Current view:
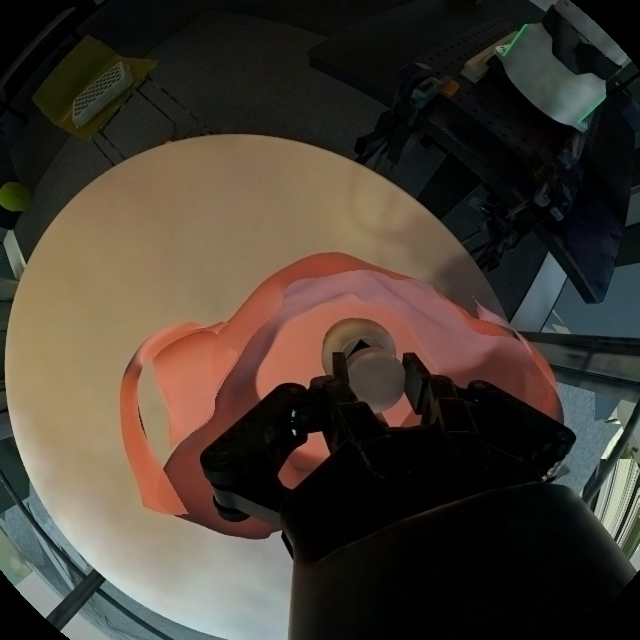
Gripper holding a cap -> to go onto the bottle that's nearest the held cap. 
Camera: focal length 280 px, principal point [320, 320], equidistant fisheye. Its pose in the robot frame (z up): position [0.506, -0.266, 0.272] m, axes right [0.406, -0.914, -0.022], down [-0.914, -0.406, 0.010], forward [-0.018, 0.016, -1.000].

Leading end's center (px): [370, 377]
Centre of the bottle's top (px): [364, 361]
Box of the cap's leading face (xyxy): [339, 347, 400, 405]
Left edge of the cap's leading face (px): [339, 378]
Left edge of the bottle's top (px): [339, 362]
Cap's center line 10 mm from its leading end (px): [374, 383]
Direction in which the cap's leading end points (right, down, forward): [-0.06, -0.17, 0.98]
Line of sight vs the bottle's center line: 12°

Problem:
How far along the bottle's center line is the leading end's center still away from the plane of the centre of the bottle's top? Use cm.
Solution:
Can't tell exactly when looking along the axis: roughly 0.00 to 1.70 cm. A side view would help.
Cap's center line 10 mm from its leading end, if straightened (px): [373, 380]
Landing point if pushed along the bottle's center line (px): [369, 375]

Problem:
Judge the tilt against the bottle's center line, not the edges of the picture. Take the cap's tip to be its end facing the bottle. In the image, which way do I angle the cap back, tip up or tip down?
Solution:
Tip down

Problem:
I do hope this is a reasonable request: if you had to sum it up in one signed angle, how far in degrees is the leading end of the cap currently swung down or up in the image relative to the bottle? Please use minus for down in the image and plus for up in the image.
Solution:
+9°

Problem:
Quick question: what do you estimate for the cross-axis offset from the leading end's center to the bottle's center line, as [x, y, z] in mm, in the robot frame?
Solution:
[6.5, 6.8, 0.0]

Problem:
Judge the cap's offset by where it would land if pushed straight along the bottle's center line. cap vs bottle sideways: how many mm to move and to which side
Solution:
3.6 mm, left

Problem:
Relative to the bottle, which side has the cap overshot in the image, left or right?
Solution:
Right

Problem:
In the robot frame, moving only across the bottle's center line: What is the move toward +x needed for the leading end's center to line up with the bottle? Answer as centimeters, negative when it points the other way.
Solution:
+0.65

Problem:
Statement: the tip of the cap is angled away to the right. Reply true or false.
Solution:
false

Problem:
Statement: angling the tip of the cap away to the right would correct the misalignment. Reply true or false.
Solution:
true

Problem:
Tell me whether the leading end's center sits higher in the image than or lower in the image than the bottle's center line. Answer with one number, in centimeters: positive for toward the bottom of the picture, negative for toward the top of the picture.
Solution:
+0.87

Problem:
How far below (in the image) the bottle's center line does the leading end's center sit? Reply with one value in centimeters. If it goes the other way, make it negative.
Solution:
+0.87

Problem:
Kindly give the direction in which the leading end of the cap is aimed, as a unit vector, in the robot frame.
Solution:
[0.11, 0.14, -0.98]
